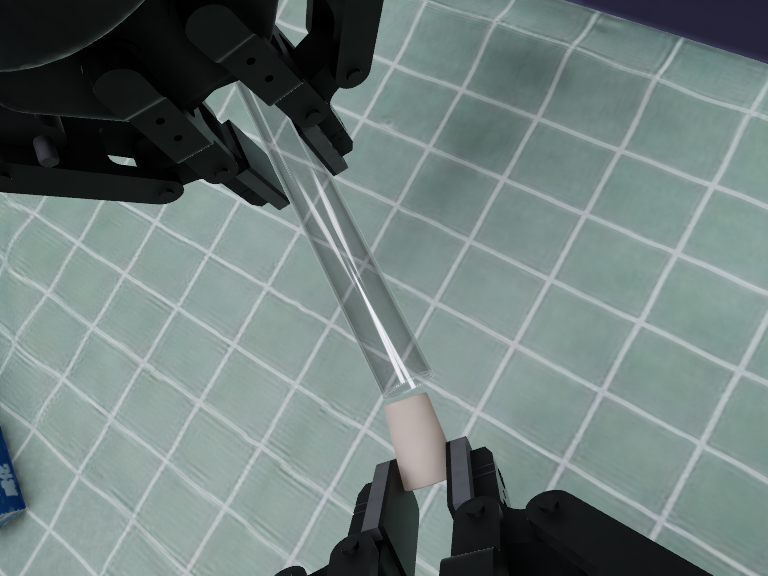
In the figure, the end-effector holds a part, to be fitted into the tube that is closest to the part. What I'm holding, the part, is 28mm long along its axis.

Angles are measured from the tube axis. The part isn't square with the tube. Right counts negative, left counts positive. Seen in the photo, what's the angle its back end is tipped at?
8°

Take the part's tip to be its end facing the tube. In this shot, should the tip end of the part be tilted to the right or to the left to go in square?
It should be tilted to the left.

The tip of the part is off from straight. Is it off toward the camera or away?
toward

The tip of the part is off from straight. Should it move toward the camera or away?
away

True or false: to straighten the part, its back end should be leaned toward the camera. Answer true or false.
true

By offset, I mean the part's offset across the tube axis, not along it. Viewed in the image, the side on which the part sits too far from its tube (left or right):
Left

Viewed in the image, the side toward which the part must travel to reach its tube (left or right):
Right

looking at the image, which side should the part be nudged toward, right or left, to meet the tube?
right
